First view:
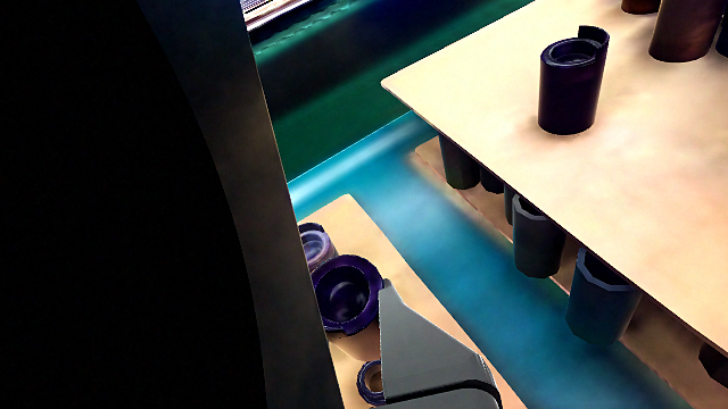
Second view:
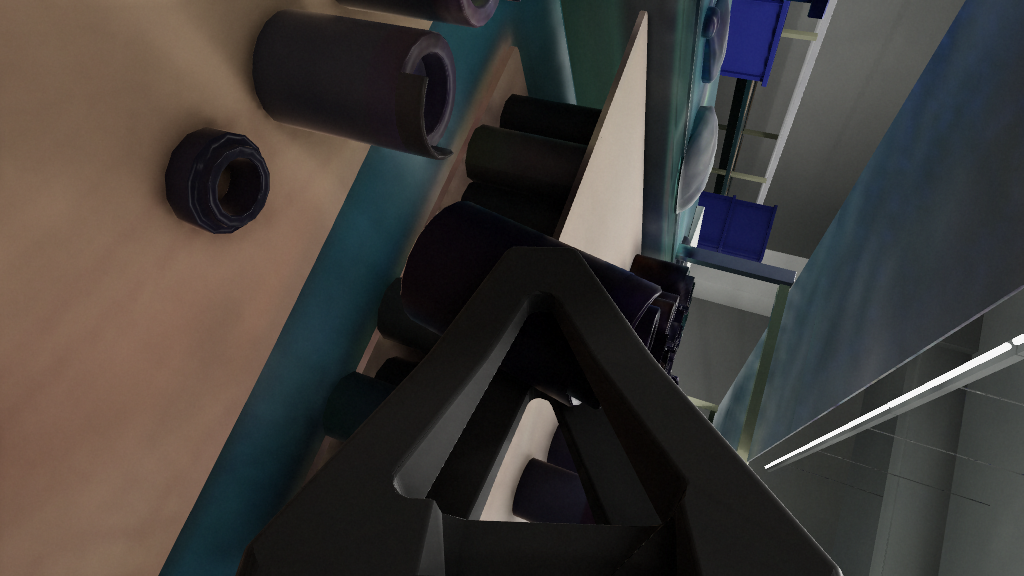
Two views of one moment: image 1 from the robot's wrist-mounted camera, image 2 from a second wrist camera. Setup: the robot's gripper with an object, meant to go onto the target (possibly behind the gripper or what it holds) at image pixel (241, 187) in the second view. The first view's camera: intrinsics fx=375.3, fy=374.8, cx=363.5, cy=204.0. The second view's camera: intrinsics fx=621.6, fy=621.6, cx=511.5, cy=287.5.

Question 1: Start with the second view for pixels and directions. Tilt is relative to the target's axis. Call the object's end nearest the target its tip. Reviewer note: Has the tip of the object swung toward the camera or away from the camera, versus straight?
The tip has swung 5° away from the camera.
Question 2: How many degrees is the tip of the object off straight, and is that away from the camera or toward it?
5°, away from the camera
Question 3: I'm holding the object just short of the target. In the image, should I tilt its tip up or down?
Down
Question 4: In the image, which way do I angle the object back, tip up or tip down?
Tip down
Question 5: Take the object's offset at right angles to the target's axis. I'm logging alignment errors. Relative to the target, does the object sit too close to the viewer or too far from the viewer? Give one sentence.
It sits too far from the viewer.
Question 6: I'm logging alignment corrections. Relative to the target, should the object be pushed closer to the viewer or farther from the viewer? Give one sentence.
It should be pushed closer to the viewer.
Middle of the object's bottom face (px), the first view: (368, 325)
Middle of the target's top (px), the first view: (376, 377)
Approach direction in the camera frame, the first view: [0.28, 0.66, 0.70]
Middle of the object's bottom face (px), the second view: (442, 261)
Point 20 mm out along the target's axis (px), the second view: (309, 206)
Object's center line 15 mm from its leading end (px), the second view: (495, 287)
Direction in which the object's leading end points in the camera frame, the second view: [-0.83, -0.41, 0.38]
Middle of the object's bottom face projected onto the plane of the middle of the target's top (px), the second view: (266, 211)
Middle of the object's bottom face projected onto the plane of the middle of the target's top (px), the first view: (394, 366)
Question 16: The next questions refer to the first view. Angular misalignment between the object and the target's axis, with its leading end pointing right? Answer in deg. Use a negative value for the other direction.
-3
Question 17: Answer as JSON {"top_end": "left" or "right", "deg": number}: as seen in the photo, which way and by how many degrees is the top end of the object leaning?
{"top_end": "right", "deg": 3}
